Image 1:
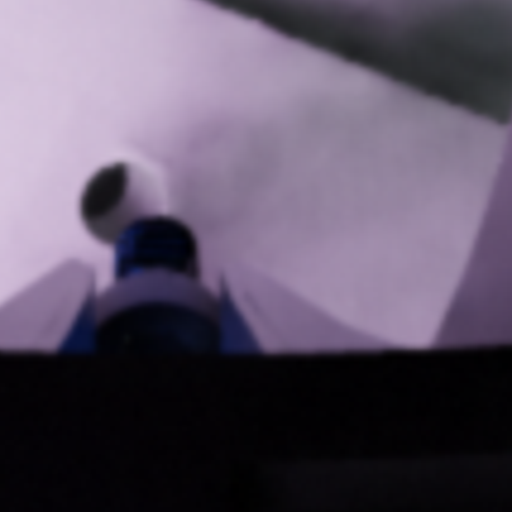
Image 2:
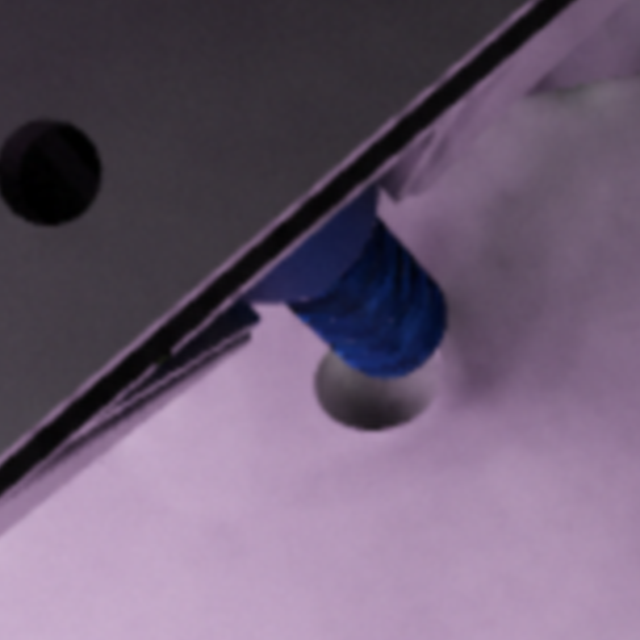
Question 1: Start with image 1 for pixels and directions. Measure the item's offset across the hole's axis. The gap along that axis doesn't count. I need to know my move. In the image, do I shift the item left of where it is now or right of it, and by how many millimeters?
Left of it, 1 mm

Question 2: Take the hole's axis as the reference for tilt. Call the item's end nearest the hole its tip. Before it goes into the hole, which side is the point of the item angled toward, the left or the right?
It's angled toward the right.

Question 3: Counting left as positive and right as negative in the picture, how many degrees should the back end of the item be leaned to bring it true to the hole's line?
-17°

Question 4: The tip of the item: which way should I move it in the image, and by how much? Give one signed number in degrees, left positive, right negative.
17°

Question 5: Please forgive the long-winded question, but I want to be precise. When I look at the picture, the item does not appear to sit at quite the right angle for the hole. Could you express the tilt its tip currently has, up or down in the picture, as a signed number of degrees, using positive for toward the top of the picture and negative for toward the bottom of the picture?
+8°

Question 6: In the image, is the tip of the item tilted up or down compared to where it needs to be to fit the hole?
up

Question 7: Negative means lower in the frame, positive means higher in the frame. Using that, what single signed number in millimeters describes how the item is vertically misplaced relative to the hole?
-3 mm
